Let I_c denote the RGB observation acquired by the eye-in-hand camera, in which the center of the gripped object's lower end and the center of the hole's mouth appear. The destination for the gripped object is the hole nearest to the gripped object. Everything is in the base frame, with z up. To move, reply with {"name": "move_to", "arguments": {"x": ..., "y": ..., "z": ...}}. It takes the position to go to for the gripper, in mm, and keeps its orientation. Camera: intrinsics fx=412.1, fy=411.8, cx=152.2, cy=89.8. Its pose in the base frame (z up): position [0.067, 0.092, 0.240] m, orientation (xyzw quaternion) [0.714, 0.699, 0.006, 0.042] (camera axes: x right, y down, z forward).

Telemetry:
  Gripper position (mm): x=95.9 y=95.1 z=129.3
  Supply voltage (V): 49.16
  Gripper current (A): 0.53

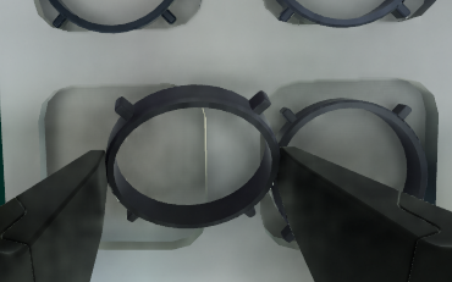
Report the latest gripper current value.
0.53 A
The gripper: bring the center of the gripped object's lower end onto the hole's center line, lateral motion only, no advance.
{"name": "move_to", "arguments": {"x": 102.9, "y": 74.6, "z": 129.3}}
